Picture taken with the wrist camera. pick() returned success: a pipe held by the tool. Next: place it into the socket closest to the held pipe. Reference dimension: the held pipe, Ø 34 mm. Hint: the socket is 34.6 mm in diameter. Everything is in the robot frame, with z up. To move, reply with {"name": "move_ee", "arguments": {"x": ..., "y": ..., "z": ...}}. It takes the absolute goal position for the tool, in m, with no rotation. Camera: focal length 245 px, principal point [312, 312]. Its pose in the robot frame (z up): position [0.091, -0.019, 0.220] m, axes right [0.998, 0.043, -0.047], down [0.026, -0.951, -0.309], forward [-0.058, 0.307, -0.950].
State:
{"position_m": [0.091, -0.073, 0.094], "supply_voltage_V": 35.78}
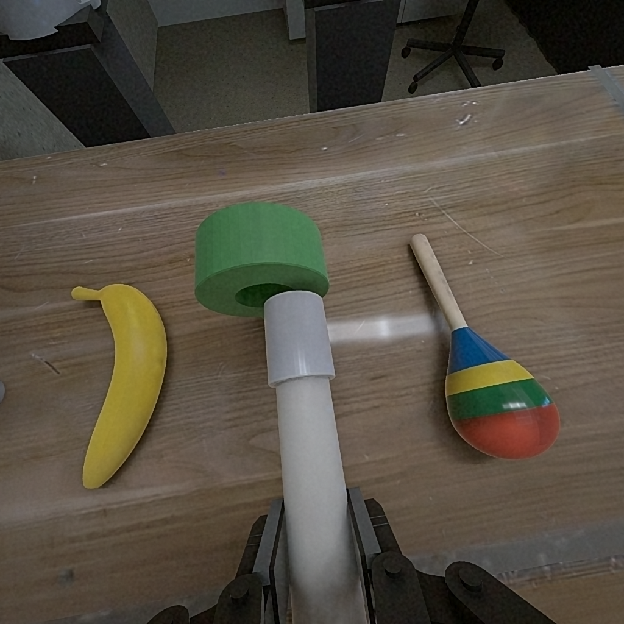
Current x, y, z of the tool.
[0.091, -0.073, 0.094]
